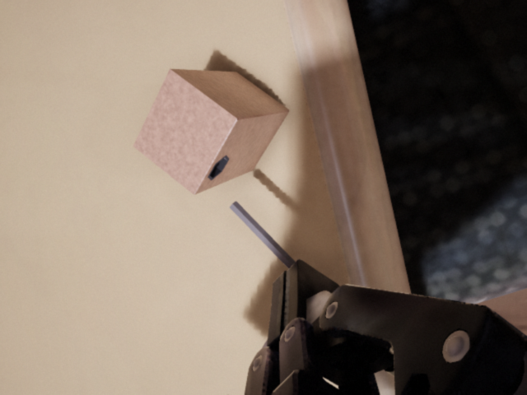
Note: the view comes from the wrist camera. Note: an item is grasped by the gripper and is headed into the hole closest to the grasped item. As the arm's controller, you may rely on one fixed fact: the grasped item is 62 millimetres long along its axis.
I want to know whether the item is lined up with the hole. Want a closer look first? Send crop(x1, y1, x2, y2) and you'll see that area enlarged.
crop(180, 120, 330, 270)
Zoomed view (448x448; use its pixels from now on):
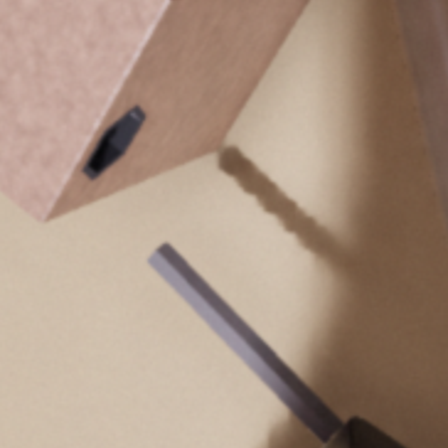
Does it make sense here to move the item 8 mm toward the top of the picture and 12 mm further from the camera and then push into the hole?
No. That move goes the wrong way. Tilt the item's tail end 8 degrees toward the top of the picture, pivoting on its leading end. Move the item 8 mm toward the top of the picture and 12 mm nearer to the camera. Then guide it straight in.
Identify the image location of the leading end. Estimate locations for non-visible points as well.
(157, 252)
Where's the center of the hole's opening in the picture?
(114, 143)
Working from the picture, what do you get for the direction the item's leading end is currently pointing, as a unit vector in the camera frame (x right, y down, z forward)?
[-0.69, -0.70, 0.20]
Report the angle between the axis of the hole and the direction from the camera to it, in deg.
73
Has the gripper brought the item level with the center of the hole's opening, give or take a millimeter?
No
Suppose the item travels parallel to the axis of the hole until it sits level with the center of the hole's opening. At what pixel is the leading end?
(97, 205)
